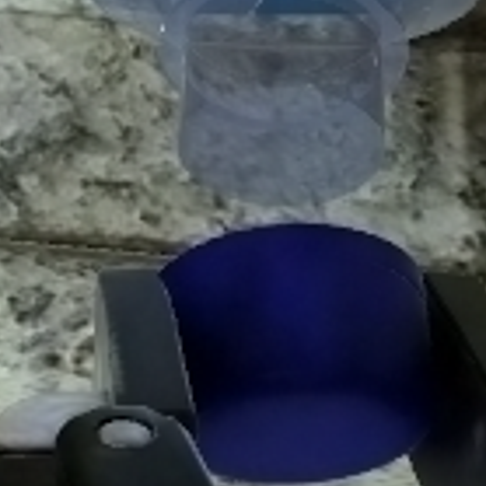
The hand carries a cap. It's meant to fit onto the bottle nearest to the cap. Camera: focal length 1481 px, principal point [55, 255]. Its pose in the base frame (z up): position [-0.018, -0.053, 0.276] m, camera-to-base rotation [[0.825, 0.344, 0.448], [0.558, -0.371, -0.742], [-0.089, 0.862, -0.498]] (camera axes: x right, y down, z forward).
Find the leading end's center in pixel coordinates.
[283, 292]

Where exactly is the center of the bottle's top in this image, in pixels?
[279, 150]

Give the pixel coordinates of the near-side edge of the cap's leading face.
[284, 219]

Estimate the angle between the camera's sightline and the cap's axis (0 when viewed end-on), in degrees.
60

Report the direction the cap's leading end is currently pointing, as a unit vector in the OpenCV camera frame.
[0.00, -0.85, 0.52]

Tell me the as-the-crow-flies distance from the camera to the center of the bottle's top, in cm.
18.4 cm

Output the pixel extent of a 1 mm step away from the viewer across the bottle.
4.6

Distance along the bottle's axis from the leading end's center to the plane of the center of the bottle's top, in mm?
21.3 mm

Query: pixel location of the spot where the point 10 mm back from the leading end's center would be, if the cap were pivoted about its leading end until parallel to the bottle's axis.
[282, 371]

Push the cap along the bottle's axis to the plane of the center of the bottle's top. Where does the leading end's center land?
[285, 139]

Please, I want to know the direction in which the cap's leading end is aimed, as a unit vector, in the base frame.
[-0.06, -0.07, -1.00]

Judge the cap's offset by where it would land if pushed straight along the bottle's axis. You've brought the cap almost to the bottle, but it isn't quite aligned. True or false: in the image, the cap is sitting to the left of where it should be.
False

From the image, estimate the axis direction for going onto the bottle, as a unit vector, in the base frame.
[0.00, 0.00, -1.00]

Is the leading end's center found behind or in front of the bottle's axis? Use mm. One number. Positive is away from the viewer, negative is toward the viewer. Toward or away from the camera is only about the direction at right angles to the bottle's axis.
-2.5

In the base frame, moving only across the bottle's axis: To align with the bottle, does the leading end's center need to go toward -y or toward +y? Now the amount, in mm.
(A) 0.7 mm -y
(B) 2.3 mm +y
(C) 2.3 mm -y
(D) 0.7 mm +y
C
